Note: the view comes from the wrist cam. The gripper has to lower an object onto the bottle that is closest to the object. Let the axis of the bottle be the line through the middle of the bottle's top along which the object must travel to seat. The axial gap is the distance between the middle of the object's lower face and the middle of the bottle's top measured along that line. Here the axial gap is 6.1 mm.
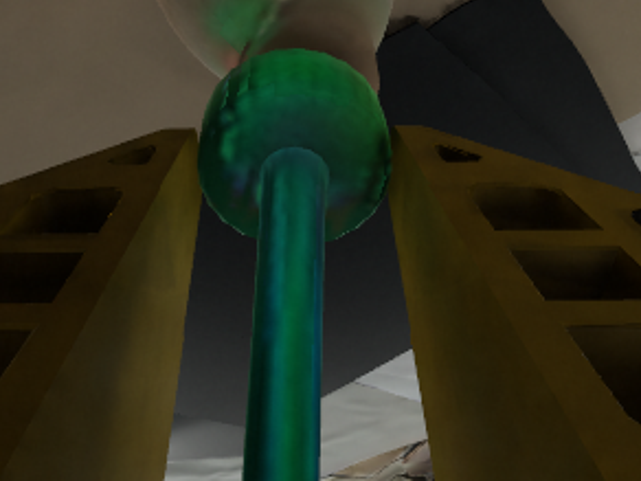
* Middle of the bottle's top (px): x=317, y=97
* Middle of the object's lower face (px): x=293, y=127
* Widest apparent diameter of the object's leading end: 181 px
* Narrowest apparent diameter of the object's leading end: 154 px
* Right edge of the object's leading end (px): x=382, y=109
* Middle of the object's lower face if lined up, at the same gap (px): x=325, y=123
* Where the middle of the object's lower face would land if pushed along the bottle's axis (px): x=287, y=101

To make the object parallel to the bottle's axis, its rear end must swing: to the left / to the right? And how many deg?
7.2° right

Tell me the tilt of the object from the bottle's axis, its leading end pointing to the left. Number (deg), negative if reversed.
-7.2

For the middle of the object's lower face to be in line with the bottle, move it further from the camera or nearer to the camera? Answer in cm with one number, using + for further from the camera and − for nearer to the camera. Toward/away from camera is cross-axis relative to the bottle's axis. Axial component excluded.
0.1

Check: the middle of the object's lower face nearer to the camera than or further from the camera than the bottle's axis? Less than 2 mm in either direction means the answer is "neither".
neither

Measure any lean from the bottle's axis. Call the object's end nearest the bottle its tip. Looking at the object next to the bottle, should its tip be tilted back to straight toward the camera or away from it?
Its tip should be tilted back toward the camera.
